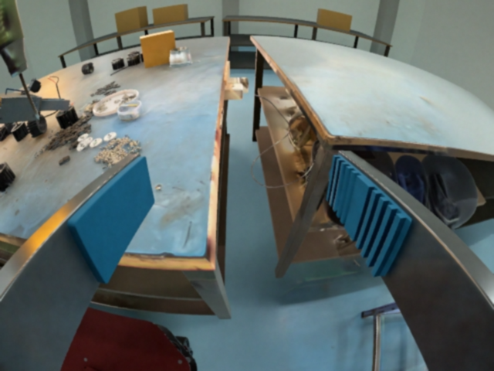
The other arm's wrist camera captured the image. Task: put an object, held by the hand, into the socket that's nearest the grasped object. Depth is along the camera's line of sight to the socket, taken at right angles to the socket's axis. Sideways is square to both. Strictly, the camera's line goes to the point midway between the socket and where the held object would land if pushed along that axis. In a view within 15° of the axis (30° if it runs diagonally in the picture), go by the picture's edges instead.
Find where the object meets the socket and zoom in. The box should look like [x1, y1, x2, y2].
[10, 60, 110, 160]
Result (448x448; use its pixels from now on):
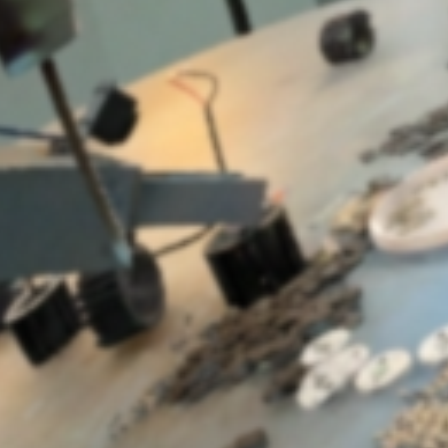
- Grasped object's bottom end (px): (246, 218)
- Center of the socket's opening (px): (242, 226)
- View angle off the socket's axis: 74.6°
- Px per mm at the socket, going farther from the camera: 0.5
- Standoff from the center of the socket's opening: 2 mm
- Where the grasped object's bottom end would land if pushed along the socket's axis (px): (247, 222)

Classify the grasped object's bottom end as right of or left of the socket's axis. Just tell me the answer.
Right

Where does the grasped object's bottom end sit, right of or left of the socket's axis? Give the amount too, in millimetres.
Right, 4 mm

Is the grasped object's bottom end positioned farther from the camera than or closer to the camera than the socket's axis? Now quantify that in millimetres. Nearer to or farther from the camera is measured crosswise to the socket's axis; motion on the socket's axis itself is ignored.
Unclear from this view: somewhere between 7 mm closer and 22 mm farther. A closer look or another angle would help.

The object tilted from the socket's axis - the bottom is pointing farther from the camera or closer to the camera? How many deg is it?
Farther, 4.7°

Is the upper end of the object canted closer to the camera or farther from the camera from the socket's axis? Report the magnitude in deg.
Closer, 4.7°
